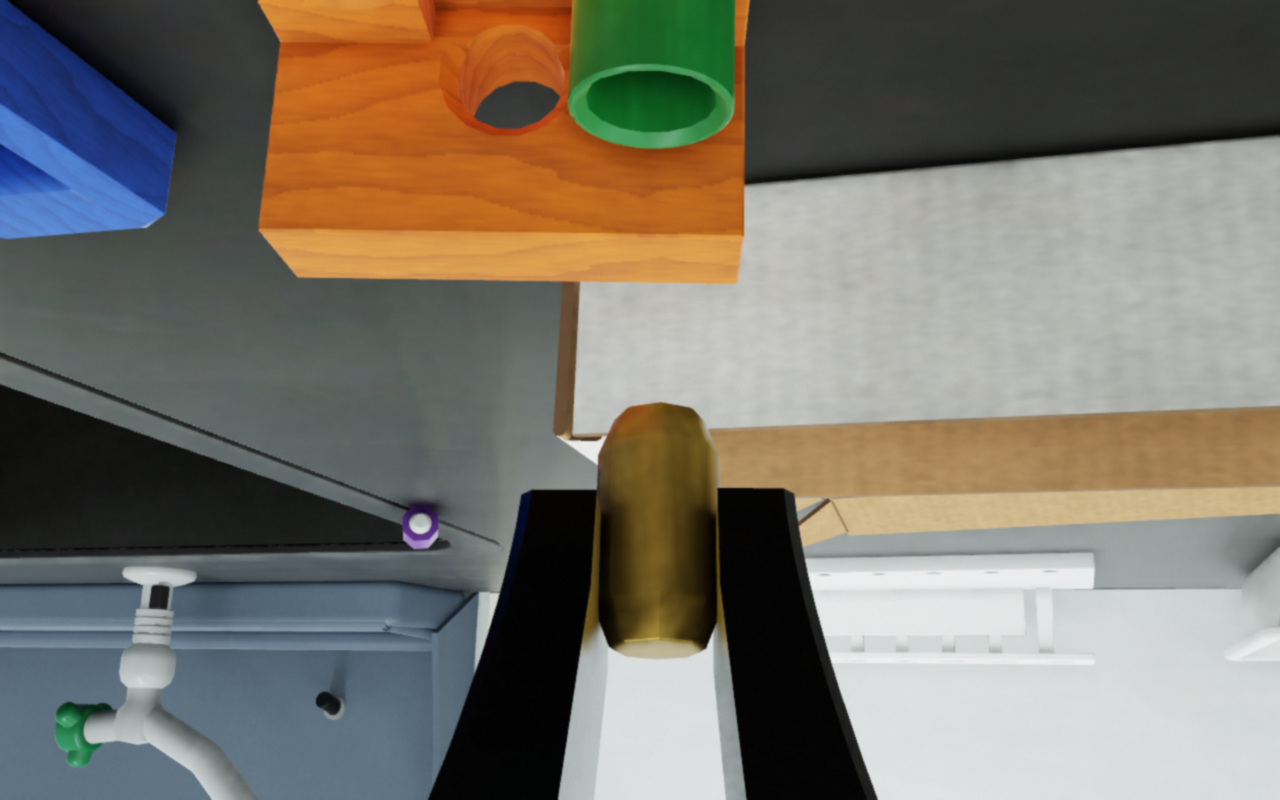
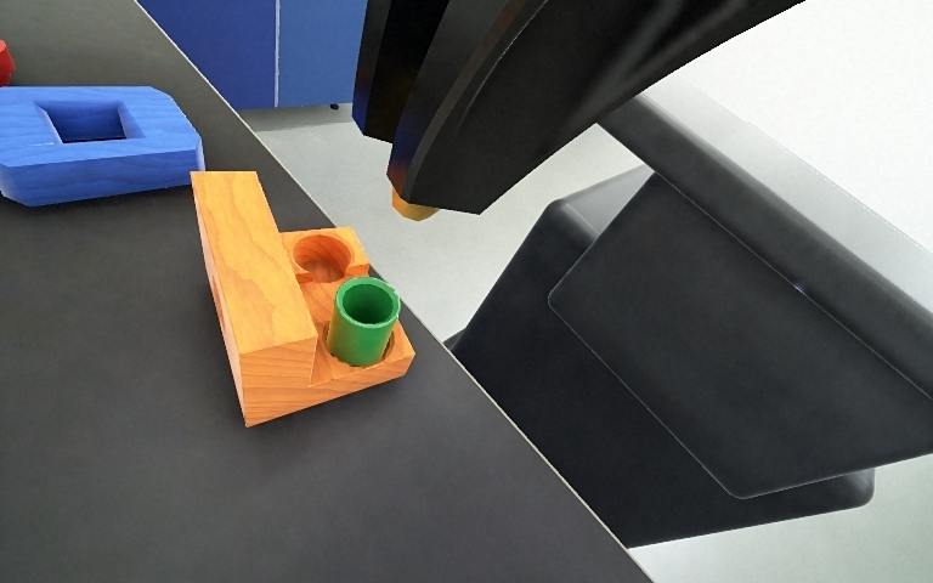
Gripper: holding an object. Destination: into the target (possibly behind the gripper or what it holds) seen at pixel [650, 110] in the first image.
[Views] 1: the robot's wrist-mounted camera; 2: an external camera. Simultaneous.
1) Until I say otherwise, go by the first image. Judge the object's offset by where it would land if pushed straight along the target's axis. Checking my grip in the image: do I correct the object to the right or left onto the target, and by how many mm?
Left, 1.7 mm
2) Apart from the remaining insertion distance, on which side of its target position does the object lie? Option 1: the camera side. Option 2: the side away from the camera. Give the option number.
1
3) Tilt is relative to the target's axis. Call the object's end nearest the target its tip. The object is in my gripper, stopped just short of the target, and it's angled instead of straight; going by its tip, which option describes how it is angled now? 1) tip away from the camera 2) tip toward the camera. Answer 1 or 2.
1
